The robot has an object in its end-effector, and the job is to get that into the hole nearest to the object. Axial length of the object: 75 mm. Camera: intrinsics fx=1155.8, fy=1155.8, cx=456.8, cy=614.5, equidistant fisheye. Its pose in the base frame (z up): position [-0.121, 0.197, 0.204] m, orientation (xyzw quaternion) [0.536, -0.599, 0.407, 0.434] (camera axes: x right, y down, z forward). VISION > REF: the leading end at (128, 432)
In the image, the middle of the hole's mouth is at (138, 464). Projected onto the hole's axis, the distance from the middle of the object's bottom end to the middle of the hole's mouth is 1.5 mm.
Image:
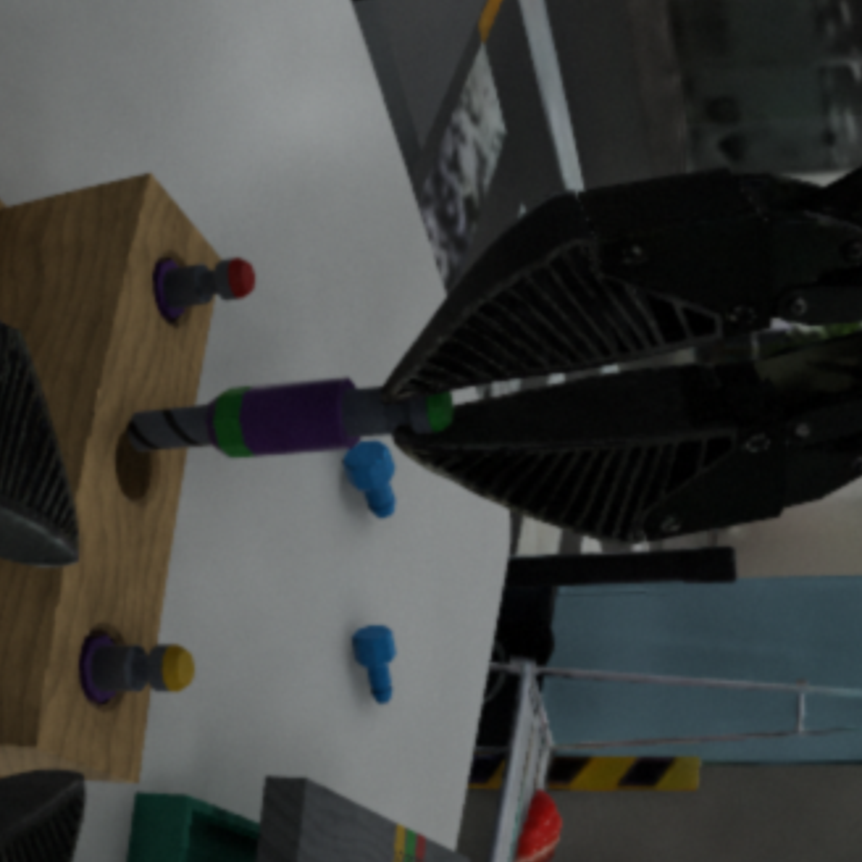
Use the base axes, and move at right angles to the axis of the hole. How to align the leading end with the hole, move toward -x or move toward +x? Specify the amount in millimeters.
-x, 6.9 mm
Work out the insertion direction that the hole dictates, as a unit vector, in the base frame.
[0.00, 0.00, -1.00]
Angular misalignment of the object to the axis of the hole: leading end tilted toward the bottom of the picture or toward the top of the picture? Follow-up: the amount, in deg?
Up, 1°
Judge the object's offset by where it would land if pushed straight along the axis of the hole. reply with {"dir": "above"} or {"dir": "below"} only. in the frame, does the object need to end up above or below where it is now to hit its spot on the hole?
{"dir": "below"}
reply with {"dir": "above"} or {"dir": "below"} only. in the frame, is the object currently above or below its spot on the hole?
{"dir": "above"}
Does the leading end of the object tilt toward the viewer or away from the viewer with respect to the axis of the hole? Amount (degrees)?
0°
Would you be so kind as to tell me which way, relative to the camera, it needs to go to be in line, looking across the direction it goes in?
Away from the camera
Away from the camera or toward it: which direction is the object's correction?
Away from the camera.
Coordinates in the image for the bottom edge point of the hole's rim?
(142, 504)
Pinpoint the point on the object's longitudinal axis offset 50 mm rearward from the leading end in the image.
(332, 414)
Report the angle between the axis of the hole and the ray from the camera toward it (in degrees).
58°
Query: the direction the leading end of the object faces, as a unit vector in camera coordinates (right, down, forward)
[-0.96, 0.01, 0.28]
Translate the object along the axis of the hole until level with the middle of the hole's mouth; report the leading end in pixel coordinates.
(122, 433)
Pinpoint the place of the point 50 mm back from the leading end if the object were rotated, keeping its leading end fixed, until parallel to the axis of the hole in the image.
(332, 411)
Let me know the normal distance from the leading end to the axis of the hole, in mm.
9.2 mm
